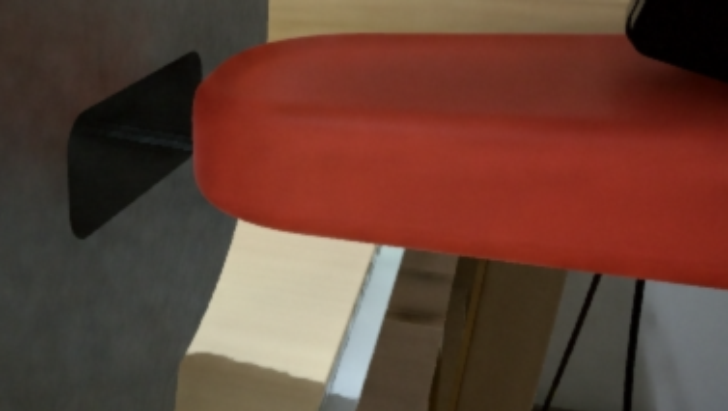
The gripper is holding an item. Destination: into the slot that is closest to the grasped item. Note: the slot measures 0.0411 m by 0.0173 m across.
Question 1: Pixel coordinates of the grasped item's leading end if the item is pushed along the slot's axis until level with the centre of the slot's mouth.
(135, 108)

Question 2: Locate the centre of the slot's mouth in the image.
(142, 138)

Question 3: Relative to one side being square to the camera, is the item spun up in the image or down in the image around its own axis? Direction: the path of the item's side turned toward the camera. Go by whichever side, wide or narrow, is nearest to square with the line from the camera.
Down

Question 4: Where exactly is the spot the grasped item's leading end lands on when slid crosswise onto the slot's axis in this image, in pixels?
(209, 149)

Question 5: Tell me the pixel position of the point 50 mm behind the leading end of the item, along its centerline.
(620, 143)

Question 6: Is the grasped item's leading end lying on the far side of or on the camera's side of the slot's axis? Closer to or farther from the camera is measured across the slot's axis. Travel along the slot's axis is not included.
Camera's side

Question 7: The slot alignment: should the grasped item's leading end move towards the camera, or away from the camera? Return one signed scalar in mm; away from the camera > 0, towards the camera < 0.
3.8

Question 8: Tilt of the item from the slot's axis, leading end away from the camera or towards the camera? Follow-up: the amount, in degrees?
Towards, 5°

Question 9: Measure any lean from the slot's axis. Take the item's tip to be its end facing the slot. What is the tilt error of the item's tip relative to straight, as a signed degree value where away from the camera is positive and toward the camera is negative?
-5°

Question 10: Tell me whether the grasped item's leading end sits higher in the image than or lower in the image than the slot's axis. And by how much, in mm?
Higher, 3.8 mm

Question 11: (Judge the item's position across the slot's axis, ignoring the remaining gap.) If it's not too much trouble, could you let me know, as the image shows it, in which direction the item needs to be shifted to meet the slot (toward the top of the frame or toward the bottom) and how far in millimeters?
Toward the bottom of the frame, 3.8 mm

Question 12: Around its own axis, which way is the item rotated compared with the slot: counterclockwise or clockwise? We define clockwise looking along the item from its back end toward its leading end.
Counterclockwise
